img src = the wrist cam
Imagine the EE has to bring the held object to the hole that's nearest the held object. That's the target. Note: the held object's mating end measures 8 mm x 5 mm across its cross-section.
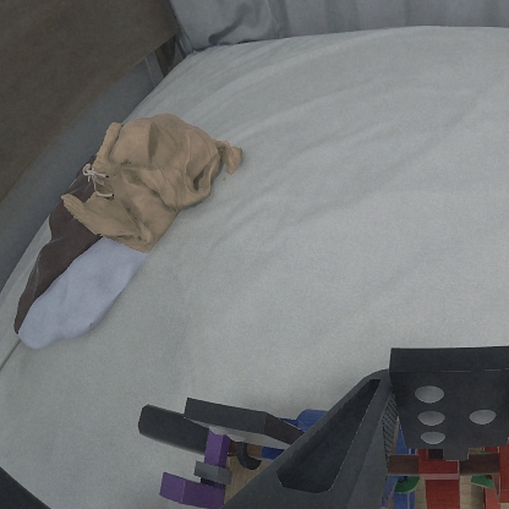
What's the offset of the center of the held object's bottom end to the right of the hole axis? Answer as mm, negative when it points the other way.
6.3

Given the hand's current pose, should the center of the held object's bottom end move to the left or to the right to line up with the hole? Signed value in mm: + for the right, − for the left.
-6.3

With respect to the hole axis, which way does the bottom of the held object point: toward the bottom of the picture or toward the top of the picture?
Down

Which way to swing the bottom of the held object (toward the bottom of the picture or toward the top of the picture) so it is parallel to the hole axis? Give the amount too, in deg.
Up, 14.2 degrees

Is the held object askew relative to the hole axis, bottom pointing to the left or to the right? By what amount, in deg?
Left, 1.7 degrees

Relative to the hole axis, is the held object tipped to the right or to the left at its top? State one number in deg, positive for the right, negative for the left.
1.7

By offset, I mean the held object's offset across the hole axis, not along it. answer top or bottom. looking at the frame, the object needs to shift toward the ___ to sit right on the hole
top

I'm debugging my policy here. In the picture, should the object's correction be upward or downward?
Upward

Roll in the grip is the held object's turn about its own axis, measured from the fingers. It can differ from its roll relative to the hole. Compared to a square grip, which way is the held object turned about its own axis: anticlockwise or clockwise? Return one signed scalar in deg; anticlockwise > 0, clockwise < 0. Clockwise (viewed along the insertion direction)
1.4

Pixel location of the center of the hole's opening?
[438, 450]

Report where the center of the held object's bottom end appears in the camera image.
[455, 456]

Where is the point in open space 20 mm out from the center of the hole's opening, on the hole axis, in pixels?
[434, 441]

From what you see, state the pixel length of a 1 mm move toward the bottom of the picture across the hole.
2.6

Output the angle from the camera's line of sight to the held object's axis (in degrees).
22.4 degrees

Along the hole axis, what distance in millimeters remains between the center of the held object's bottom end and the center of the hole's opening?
Can't tell exactly from nearly end-on: probably 0 to 14 mm. A side view would settle it.

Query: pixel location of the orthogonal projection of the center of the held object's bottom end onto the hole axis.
[436, 445]

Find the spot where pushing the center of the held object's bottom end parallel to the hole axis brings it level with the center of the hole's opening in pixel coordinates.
[456, 460]
